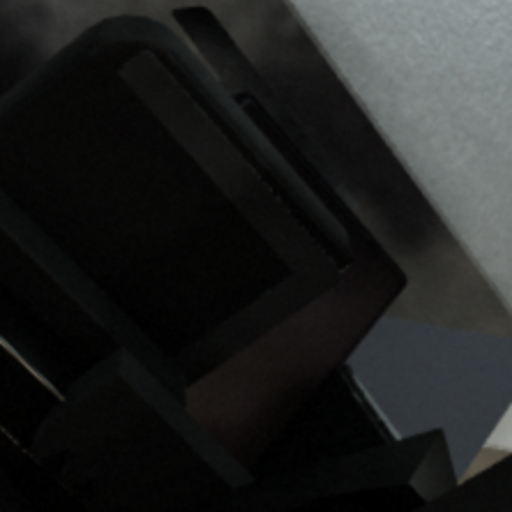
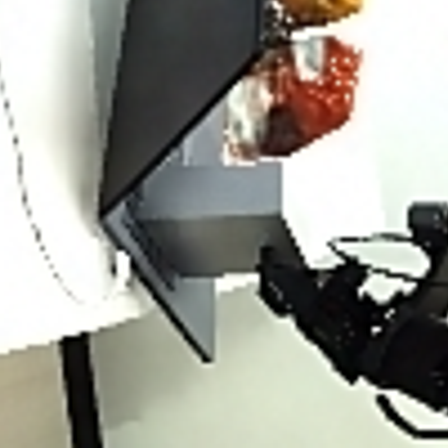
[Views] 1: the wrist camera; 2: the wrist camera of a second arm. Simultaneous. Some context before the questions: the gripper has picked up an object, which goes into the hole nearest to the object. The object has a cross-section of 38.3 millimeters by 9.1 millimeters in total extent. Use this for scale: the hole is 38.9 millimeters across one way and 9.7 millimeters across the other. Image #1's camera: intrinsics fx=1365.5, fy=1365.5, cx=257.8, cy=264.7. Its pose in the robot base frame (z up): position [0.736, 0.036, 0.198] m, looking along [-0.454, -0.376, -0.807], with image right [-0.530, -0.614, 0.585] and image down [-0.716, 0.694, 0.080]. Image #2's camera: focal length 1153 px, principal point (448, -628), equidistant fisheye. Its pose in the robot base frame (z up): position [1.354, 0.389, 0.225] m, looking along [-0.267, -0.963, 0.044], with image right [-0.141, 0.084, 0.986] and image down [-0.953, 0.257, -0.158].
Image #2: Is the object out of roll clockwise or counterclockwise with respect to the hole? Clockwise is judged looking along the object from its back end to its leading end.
Counterclockwise
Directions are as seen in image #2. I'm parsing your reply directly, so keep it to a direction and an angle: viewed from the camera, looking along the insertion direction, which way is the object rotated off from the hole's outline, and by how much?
counterclockwise 6°
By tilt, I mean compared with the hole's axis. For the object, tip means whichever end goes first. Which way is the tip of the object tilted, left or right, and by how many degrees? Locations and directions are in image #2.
Right, 4 degrees
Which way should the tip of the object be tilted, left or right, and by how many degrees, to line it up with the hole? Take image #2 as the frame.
Left, 4 degrees
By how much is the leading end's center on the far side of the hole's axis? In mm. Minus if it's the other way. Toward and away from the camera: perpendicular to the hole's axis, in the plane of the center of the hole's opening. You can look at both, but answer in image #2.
9.9
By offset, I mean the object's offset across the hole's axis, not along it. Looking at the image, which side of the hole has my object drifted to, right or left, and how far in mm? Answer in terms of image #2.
Right, 7.0 mm
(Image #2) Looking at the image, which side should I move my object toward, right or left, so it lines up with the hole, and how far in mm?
Left, 7.0 mm
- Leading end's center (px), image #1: (319, 186)
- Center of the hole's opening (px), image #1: (267, 113)
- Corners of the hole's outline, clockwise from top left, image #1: (166, 9), (206, 5), (363, 211), (321, 207)
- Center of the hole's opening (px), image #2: (266, 246)
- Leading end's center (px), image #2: (277, 256)
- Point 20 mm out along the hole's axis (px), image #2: (266, 270)
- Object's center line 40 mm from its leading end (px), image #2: (273, 306)
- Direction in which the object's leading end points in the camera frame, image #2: [-0.03, -0.33, 0.95]
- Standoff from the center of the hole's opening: 3.1 mm
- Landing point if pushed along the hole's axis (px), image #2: (277, 253)
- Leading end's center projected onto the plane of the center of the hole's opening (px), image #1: (331, 171)
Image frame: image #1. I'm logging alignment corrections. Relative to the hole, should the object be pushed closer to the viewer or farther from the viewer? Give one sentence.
It should be pushed closer to the viewer.
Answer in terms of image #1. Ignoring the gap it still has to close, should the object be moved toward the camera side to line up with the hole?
Yes
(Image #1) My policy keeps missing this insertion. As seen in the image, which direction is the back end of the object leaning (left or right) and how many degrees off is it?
Left, 2 degrees
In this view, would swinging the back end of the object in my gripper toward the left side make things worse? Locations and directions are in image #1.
Yes
